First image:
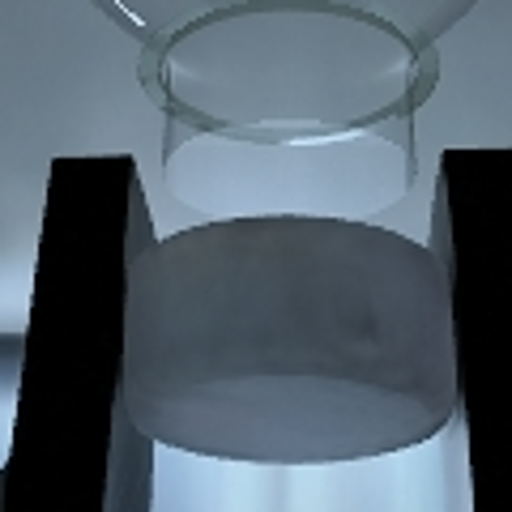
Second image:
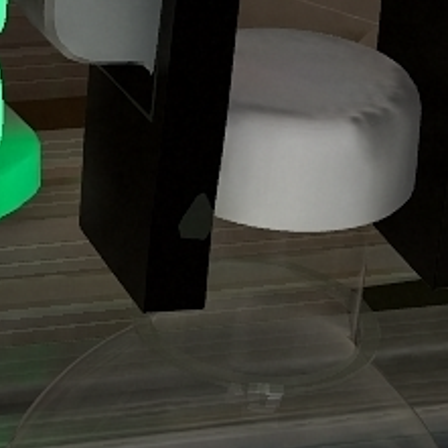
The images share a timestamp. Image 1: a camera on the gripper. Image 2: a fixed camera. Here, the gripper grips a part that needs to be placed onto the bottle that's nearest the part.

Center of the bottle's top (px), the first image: [288, 178]
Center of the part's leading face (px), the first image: [287, 287]
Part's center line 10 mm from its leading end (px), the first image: [287, 402]
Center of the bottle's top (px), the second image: [267, 240]
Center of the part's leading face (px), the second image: [282, 174]
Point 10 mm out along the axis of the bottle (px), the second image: [278, 160]
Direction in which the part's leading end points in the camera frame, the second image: [-0.10, 0.87, 0.49]
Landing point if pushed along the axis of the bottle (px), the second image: [271, 249]
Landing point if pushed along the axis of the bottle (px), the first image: [287, 187]
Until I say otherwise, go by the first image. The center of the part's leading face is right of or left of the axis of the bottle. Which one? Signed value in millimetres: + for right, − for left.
-0.1
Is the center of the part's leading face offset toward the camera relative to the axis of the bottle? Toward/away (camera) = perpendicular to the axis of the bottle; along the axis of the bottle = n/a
No
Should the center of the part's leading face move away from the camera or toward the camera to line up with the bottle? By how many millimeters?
Toward, 2.0 mm
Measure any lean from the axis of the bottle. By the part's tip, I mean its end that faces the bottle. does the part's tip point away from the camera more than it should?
yes
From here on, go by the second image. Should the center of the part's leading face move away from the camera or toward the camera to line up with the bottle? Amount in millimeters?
Away, 1.9 mm
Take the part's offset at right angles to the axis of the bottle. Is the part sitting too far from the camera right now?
No
